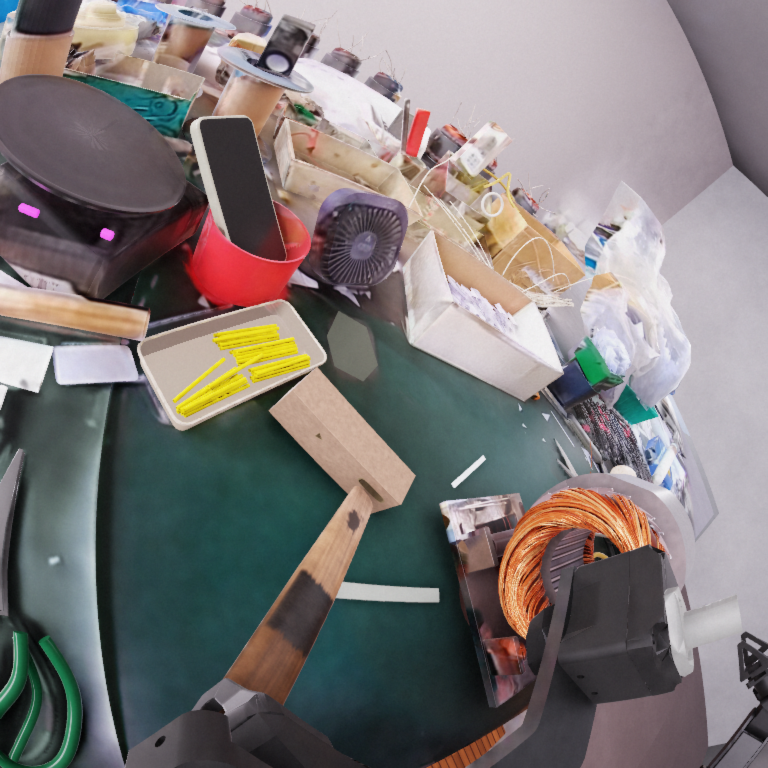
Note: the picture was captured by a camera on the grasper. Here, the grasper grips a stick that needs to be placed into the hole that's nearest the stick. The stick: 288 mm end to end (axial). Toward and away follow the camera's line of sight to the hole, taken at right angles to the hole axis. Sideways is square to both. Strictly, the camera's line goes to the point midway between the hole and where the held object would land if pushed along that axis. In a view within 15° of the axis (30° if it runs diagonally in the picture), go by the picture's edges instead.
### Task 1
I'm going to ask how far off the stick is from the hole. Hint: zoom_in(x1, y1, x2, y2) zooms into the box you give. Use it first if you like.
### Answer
zoom_in(290, 440, 440, 590)
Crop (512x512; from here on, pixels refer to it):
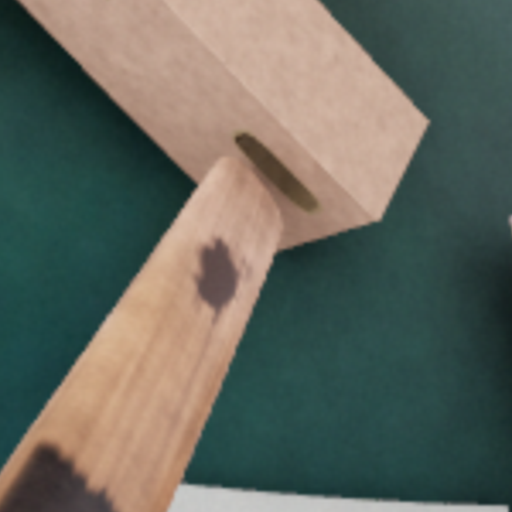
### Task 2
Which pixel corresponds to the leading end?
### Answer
[257, 182]
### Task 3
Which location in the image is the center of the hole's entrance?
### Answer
[277, 172]
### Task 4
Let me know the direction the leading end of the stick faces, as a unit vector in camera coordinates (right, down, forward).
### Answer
[0.21, -0.22, 0.95]
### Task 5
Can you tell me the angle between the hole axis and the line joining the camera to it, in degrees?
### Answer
55
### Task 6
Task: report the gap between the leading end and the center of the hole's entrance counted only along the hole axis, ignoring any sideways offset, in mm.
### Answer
4
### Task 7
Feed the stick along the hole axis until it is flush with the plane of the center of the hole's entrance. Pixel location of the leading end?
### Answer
[264, 171]
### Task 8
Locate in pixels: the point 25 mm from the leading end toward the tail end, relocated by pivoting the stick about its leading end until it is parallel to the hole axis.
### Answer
[207, 264]
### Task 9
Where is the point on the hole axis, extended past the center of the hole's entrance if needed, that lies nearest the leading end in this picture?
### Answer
[270, 184]
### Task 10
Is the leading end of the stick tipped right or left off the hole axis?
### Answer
left
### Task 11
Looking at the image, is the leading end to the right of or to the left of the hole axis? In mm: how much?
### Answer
3 mm left
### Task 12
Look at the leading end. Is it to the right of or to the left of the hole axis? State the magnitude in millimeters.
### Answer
3 mm left
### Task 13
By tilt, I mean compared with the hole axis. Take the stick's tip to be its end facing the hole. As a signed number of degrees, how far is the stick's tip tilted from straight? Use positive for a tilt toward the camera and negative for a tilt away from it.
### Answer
-23°
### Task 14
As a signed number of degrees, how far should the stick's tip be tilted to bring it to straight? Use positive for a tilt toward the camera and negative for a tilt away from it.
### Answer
+23°
